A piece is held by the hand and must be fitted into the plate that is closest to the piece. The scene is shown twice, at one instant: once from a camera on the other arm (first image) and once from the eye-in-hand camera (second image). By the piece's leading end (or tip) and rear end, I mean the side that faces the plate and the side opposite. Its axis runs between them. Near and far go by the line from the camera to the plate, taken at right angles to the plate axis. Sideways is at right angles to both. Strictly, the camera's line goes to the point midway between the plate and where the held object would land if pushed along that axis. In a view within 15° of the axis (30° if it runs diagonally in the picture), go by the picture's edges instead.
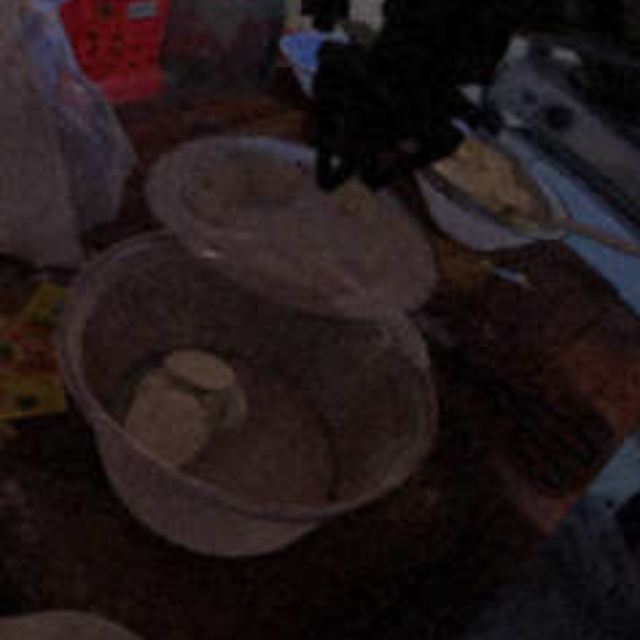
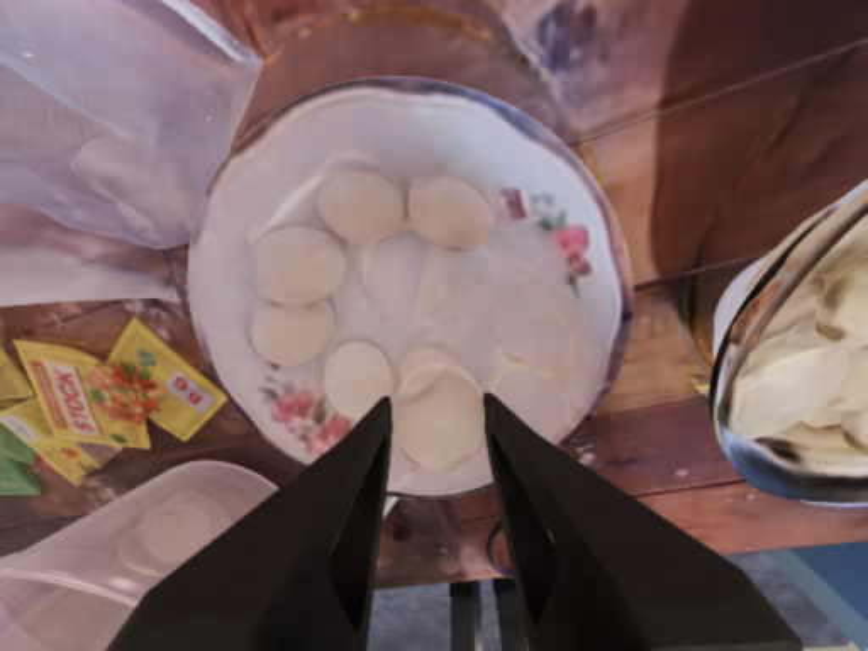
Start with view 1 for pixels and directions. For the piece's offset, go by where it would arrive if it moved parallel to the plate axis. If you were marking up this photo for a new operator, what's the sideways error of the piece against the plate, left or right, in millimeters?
Right, 25 mm

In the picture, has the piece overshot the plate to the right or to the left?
It has overshot to the right.

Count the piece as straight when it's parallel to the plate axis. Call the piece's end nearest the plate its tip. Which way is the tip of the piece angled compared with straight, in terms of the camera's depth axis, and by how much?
Away from the camera, 5°

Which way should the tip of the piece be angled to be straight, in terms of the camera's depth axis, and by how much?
Toward the camera, 5°

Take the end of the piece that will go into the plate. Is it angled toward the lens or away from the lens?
Away from the lens

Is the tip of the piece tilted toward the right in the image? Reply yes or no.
no

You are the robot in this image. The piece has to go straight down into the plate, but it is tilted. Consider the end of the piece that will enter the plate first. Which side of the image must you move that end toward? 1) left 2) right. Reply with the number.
2

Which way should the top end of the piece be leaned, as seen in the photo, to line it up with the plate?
Left
